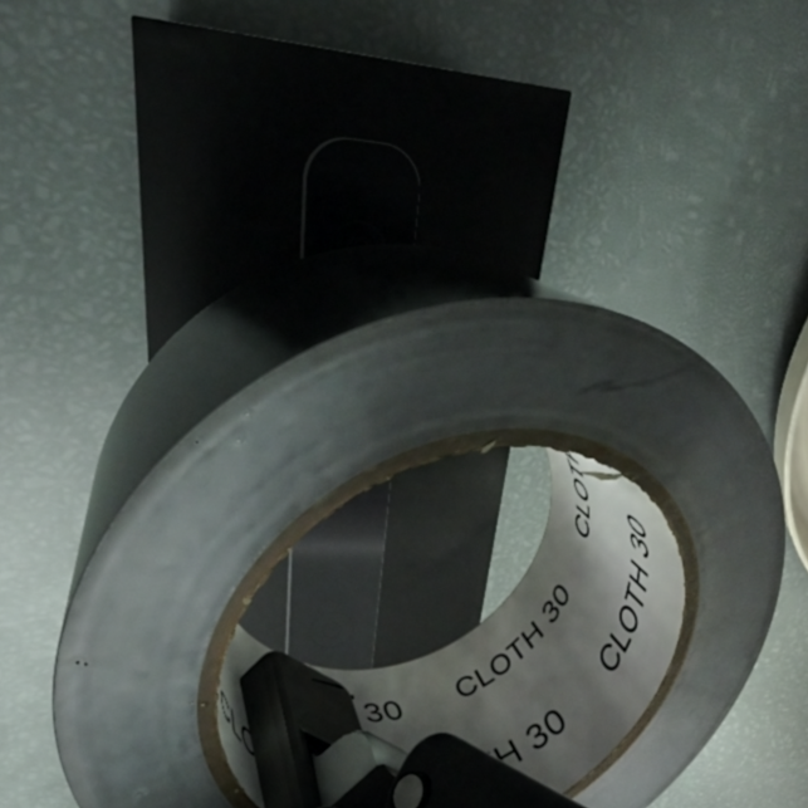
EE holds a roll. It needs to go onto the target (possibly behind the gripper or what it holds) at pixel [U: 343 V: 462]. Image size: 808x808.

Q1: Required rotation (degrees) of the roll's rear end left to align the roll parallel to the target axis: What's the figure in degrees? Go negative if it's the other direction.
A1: 4

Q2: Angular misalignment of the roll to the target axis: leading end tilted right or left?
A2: left

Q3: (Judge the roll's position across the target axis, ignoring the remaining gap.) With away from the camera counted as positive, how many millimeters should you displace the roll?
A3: 7.4 mm

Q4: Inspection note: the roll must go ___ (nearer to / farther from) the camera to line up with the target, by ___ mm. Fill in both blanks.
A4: Farther from, 7.4 mm

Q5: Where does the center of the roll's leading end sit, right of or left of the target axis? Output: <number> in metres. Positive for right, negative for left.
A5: 0.0055

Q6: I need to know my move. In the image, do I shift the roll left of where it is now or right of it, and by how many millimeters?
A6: Left of it, 5.5 mm

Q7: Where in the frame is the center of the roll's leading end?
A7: [390, 525]

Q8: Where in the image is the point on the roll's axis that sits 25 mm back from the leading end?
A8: [425, 588]

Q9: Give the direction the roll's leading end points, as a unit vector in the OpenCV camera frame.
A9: [-0.33, -0.42, 0.85]

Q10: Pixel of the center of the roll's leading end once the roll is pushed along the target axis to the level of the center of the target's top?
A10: [353, 433]
